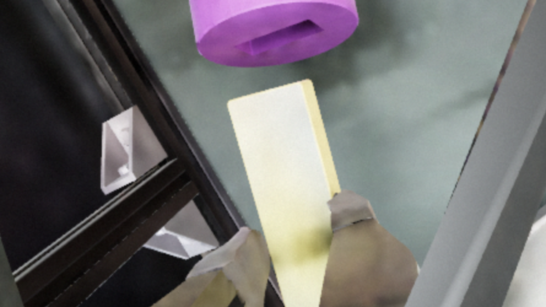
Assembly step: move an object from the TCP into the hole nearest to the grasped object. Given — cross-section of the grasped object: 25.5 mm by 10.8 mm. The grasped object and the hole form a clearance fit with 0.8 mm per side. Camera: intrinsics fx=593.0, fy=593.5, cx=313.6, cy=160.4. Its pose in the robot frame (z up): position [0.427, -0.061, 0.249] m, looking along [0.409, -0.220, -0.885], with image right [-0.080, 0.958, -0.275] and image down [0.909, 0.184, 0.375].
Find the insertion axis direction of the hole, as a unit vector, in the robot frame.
[-0.80, -0.39, -0.45]
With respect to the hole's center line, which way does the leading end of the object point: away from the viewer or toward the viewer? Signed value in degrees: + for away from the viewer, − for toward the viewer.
-17
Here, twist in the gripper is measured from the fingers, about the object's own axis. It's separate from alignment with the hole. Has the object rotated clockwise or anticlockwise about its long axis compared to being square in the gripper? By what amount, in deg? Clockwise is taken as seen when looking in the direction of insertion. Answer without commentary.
6° anticlockwise
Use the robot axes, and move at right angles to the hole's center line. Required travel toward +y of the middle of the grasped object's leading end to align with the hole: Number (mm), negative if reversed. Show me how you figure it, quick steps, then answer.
Move to the right ≈ 6.1 mm, along [-0.23, 0.90, -0.37]
Move away from the viewer ≈ 2.0 mm, along [0.55, -0.20, -0.81]
y: 6.1 × 0.9 + 2.0 × -0.2 = 5.1 mm
=> +5.1
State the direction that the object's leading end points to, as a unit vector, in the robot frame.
[-0.91, -0.39, -0.16]
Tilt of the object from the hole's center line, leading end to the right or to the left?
left
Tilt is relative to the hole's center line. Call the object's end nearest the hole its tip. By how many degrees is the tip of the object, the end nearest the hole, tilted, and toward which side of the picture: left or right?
5° to the left
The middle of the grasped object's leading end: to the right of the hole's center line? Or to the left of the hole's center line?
left
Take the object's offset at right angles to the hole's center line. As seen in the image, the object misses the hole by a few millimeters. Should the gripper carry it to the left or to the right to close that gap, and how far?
To the right, 6.1 mm
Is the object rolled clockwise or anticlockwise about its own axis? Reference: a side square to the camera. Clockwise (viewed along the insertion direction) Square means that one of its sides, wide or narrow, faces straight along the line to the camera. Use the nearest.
anticlockwise
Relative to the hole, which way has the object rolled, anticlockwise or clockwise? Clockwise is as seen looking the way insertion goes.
clockwise
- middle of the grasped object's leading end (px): x=268, y=89
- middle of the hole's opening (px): x=278, y=38
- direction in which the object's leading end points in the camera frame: [-0.26, -0.96, -0.14]
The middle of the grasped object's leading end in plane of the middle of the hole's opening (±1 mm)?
no
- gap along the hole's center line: 16.7 mm
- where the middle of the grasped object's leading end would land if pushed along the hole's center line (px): x=259, y=39
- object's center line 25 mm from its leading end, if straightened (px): x=282, y=167
